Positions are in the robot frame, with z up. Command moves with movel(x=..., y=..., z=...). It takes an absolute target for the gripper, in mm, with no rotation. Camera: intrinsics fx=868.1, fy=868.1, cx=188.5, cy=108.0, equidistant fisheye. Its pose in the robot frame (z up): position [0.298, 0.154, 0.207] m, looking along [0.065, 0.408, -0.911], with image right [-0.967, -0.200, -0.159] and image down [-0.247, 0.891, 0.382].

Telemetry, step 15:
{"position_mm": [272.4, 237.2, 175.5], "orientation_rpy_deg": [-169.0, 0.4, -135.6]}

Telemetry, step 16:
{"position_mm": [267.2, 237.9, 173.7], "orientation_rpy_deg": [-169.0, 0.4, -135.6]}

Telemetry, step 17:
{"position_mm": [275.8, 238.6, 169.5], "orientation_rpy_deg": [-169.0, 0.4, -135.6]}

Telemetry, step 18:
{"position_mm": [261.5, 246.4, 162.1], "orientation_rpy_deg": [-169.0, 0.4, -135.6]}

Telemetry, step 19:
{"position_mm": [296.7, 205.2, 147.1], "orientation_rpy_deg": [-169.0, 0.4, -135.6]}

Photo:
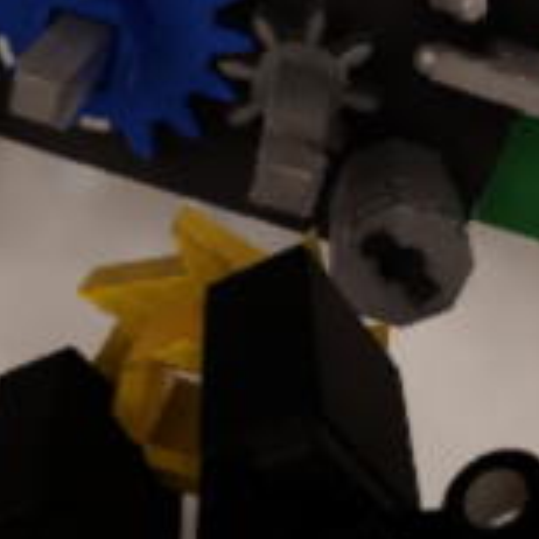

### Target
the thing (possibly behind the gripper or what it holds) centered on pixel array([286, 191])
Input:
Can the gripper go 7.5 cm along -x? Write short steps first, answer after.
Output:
Now at [296.7, 205.2, 147.1]
Move by [-75.0, 0.0, 0.0]
x: 296.7 - 75.0 = 221.7
y: 205.2 + 0.0 = 205.2
z: 147.1 + 0.0 = 147.1
=> movel(x=221.7, y=205.2, z=147.1)
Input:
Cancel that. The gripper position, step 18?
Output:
[261.5, 246.4, 162.1]
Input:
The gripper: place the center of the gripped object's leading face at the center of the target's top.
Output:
movel(x=294.2, y=199.8, z=122.1)
